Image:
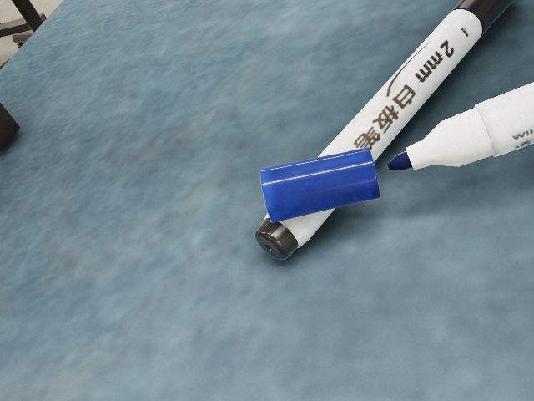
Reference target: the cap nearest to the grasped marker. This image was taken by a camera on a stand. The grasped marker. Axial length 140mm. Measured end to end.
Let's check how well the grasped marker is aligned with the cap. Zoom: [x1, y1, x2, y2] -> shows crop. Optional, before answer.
[340, 100, 500, 260]
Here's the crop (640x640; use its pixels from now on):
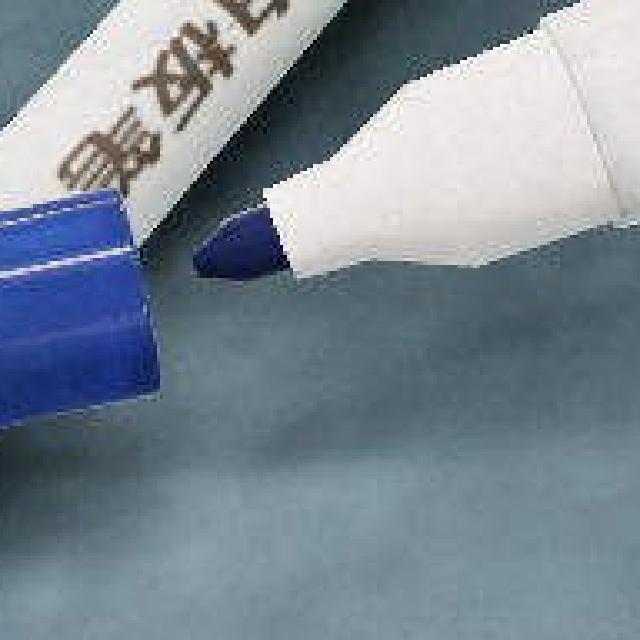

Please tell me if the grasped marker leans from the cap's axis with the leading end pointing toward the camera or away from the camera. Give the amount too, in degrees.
Away, 9°

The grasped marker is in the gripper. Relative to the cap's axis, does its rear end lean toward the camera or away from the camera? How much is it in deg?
Toward, 9°

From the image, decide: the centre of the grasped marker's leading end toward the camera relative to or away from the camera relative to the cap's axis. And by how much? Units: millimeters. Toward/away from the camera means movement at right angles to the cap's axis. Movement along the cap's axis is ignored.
Hard to tell from this view: probably between 13.0 mm toward and 2.0 mm away. A closer look or another angle would help.

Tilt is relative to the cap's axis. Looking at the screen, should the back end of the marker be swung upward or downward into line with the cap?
downward

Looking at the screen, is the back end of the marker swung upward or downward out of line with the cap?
upward

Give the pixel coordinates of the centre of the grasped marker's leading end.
(195, 267)

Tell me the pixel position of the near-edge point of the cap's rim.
(145, 289)

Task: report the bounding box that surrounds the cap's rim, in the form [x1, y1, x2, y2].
[118, 196, 159, 383]

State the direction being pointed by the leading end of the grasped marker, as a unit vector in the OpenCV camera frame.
[-0.90, 0.34, 0.27]

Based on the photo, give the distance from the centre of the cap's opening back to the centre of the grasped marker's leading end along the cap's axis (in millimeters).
4.0 mm

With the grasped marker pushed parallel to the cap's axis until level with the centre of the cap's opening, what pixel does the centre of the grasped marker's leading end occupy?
(138, 279)

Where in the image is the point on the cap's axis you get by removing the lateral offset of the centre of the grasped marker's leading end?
(195, 278)
